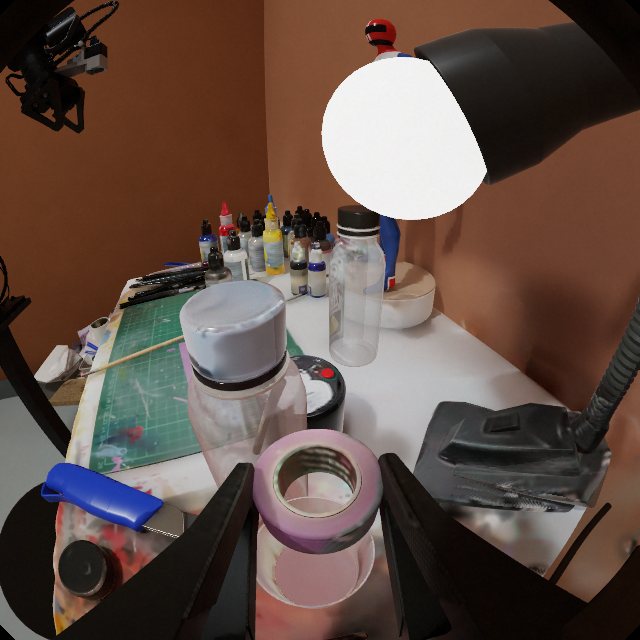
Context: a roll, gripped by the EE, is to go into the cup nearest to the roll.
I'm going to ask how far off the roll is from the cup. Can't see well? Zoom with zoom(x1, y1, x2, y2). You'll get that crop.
zoom(180, 370, 450, 640)
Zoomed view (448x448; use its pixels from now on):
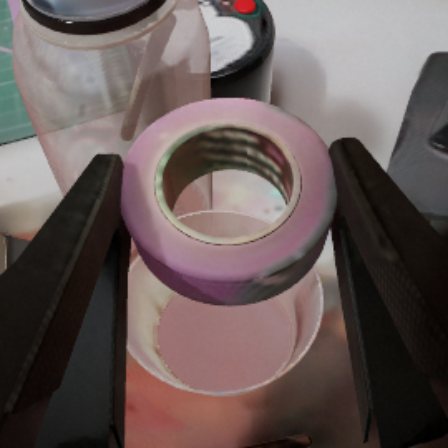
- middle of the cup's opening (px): [217, 297]
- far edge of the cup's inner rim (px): [209, 211]
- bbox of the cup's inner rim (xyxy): [116, 211, 319, 390]
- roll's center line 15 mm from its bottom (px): [228, 184]
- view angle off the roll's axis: 26°
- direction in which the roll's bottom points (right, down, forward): [0.02, 0.86, 0.50]
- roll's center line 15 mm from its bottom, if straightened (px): [228, 185]

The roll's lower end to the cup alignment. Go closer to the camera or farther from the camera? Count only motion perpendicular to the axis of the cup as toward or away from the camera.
closer

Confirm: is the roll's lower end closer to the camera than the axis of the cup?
no
